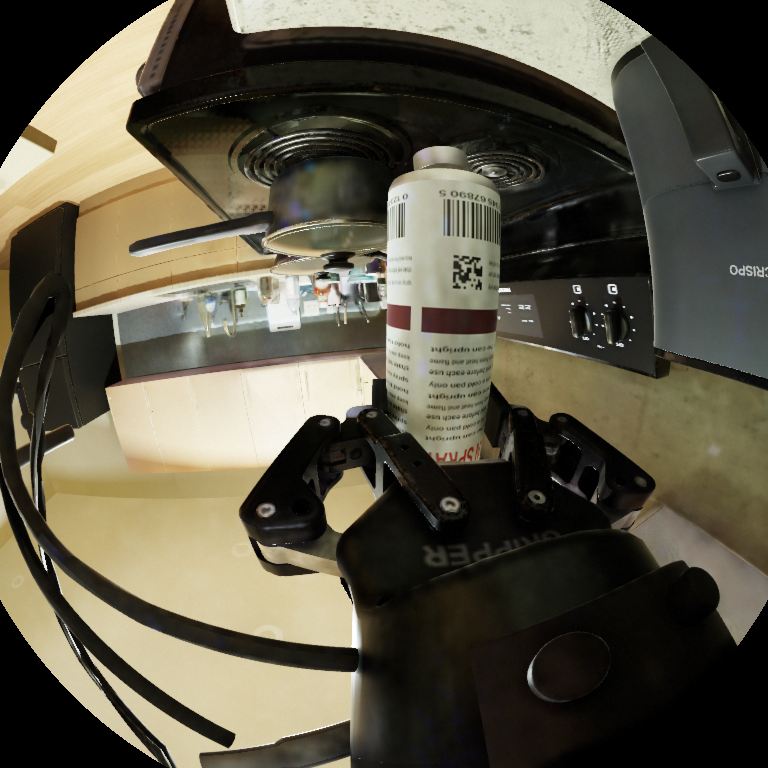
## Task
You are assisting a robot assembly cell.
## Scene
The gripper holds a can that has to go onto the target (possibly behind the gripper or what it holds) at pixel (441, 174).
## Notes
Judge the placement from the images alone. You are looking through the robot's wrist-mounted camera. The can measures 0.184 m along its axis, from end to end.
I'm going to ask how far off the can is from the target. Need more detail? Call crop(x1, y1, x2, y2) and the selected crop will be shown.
crop(300, 120, 570, 390)
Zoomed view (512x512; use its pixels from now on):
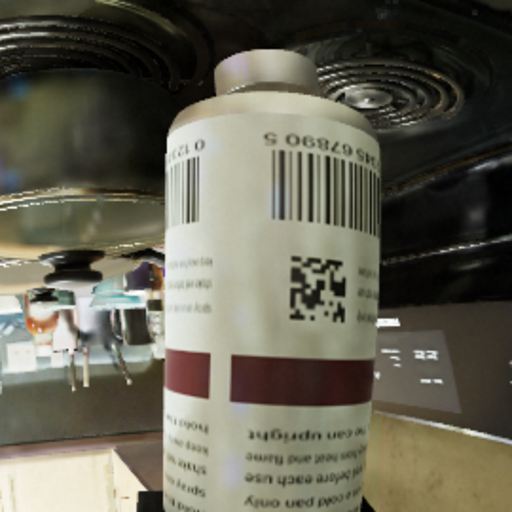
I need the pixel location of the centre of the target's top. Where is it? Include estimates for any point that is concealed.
(269, 104)
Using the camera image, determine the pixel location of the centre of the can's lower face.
(273, 125)
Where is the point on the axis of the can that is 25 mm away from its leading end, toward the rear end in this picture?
(273, 217)
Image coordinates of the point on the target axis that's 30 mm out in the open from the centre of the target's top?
(279, 213)
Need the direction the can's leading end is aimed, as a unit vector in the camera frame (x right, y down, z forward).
[0.01, -0.95, -0.32]
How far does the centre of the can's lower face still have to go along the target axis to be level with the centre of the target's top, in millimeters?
5.4 mm
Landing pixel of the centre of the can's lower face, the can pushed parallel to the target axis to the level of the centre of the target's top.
(271, 106)
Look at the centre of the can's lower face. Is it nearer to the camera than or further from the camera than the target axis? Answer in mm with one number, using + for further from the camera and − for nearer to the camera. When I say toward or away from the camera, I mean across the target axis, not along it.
+1.8
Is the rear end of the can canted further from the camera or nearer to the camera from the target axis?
Further
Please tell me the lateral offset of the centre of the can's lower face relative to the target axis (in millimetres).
1.9
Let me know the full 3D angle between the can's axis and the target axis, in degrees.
5.7
